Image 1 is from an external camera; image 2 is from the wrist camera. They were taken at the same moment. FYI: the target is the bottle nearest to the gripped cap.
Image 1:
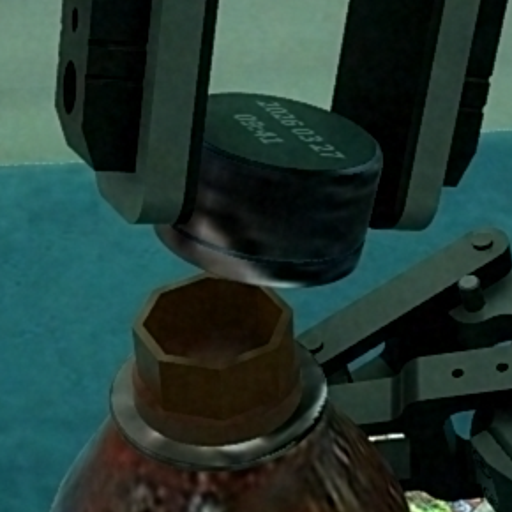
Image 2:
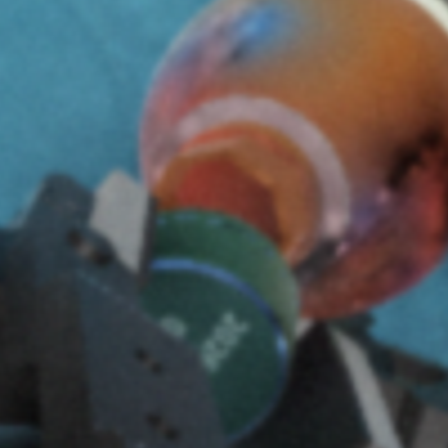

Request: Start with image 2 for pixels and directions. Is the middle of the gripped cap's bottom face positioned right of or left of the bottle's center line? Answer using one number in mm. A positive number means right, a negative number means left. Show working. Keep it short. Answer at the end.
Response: Leading end at (194, 303), bottle at (216, 224)
Gap along the axis ≈ 14.9 mm
Pushed straight on, it lands at (229, 269)
Its miss has a component of 13.5 px right
Scale that way ≈ 6.52 px/mm
Offset = 13.5 / 6.52 = 2.1 mm
=> 2.1

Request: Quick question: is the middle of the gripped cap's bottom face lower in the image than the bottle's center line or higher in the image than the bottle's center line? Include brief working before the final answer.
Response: Leading end at (194, 303), bottle at (216, 224)
Gap along the axis ≈ 14.9 mm
Pushed straight on, it lands at (229, 269)
Its miss has a component of 43.6 px down in the image
Scale that way ≈ 6.47 px/mm
Offset = 43.6 / 6.47 = 6.7 mm
=> lower

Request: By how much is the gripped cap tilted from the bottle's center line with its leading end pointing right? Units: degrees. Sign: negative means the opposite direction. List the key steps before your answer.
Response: Leading end at (194, 303)
10 mm back along its center line: (184, 338)
If it were straight, that would be at (168, 329)
The difference has a component of 15.9 px right
At about 7.34 px/mm, that's 15.9 / 7.34 = 2.2 mm
Its back end leans asin(2.2 / 10) = 13° that way, so its leading end points left
=> -13

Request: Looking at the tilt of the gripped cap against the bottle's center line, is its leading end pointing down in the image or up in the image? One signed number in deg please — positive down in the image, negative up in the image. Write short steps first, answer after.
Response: Leading end at (194, 303)
10 mm back along its center line: (184, 338)
If it were straight, that would be at (168, 329)
The difference has a component of 7.8 px down in the image
At about 7.13 px/mm, that's 7.8 / 7.13 = 1.1 mm
Its back end leans asin(1.1 / 10) = 6° that way, so its leading end points up in the image
=> -6
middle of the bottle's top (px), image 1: (212, 316)
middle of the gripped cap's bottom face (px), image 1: (256, 236)
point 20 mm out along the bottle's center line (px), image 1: (204, 198)
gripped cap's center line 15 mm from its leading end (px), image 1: (277, 133)
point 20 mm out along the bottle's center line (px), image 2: (167, 266)
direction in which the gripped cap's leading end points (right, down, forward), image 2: [0.17, -0.30, 0.94]
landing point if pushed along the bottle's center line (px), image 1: (259, 323)

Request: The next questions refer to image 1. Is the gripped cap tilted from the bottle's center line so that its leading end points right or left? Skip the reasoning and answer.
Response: left

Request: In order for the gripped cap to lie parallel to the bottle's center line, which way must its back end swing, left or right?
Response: left
